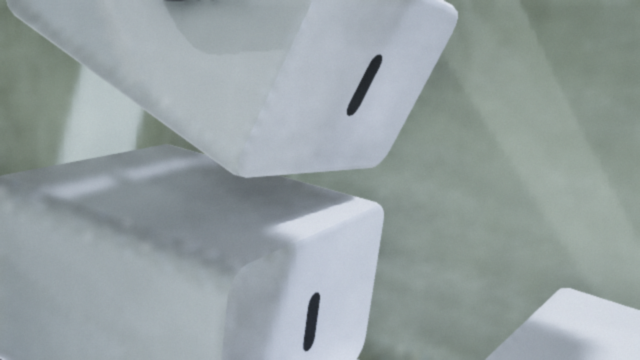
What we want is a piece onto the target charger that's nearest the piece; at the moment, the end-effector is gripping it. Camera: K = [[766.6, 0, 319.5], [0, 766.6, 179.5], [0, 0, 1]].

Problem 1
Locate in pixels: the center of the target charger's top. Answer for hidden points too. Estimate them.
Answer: (195, 189)
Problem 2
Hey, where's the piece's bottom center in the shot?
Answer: (204, 97)
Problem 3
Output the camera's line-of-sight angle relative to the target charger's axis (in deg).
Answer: 73 deg
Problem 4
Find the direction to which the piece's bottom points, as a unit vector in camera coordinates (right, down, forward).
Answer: [-0.43, 0.85, 0.29]
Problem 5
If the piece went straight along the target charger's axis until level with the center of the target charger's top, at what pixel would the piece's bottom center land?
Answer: (196, 187)
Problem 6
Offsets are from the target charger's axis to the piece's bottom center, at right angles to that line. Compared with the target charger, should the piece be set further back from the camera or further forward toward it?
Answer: Further forward
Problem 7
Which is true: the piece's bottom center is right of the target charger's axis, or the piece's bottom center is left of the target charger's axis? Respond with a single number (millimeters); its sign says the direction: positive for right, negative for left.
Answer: 0.2
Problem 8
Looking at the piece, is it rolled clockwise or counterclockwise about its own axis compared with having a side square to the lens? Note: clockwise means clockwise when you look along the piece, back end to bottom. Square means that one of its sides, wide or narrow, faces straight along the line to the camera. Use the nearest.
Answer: clockwise
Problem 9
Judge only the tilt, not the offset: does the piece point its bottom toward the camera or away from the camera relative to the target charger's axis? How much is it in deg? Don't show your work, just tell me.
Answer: away, 6 deg
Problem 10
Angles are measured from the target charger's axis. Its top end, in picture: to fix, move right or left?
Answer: left
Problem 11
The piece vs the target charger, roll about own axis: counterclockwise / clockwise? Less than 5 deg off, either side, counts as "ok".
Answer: ok
